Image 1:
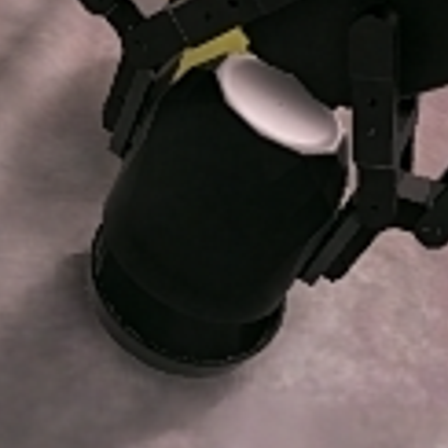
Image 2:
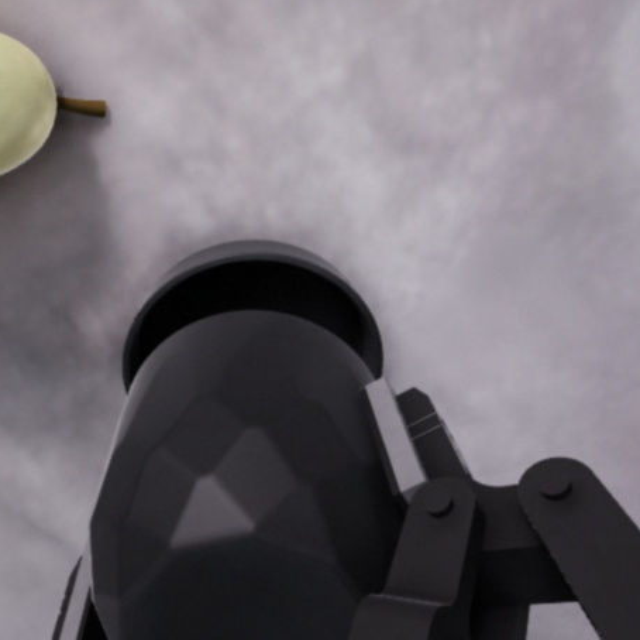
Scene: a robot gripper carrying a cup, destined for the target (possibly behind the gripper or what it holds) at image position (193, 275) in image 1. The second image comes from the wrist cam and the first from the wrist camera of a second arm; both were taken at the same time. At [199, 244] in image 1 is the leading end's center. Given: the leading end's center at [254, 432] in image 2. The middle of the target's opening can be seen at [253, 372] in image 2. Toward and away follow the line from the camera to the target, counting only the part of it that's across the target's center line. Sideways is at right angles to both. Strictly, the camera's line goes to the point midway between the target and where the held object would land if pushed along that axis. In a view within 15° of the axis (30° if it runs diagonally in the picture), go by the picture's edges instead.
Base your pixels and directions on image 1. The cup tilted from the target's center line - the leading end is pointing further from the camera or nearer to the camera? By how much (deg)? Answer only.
nearer, 9°
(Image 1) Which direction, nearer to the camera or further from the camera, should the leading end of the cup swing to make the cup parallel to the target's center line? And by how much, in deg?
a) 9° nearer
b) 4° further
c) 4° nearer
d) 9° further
d
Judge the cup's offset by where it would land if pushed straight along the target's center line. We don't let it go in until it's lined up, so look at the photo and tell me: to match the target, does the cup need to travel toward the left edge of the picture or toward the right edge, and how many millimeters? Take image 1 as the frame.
Toward the right edge, 4 mm
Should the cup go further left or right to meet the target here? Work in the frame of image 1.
right
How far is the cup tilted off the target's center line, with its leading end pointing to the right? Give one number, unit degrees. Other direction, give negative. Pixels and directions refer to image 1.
-1
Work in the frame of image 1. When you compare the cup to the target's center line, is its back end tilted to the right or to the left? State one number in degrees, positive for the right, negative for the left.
1
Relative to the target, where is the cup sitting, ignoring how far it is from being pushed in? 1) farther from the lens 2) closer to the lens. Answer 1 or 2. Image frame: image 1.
2
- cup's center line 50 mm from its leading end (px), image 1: [257, 144]
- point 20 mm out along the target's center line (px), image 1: [209, 246]
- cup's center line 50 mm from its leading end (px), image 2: [249, 569]
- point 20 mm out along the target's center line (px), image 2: [257, 413]
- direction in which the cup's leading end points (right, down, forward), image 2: [0.03, -0.27, 0.96]
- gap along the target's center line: 22 mm
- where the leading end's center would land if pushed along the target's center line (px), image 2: [250, 384]
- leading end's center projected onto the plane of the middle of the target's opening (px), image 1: [181, 276]
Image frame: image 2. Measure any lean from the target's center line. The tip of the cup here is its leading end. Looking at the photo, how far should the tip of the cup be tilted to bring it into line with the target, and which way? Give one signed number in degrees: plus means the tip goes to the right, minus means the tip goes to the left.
-4°
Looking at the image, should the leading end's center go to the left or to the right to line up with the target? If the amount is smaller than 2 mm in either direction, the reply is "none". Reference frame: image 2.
none
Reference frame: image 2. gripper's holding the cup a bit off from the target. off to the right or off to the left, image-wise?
to the left
